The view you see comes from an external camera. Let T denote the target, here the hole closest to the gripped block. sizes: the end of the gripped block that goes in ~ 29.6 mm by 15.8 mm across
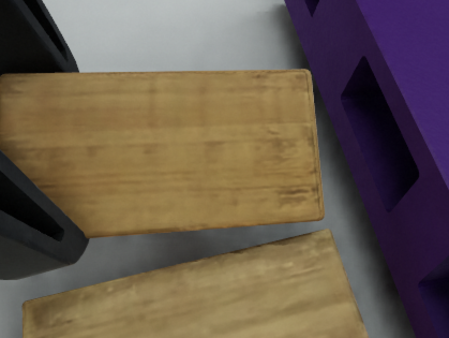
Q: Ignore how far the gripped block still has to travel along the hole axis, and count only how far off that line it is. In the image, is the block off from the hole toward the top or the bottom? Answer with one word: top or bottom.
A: bottom

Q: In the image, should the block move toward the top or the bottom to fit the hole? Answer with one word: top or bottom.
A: top

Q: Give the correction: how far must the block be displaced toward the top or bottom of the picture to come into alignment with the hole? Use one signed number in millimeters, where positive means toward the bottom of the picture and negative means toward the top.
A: -1.5 mm

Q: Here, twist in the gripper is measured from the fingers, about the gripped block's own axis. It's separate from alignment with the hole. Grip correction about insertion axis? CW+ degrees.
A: -25°

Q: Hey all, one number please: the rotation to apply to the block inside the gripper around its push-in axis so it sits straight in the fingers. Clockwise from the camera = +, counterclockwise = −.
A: -25°

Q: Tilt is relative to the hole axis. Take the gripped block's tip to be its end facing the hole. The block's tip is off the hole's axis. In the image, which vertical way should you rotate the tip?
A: Up

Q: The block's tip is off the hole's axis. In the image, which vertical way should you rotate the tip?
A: Up

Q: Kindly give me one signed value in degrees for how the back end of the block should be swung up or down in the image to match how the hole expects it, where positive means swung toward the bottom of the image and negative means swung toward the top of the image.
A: +3°

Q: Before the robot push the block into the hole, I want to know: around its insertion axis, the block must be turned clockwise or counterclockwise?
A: Counterclockwise

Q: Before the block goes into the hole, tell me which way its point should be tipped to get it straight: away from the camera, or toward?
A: Away

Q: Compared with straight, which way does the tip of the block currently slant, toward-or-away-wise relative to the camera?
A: Toward the camera
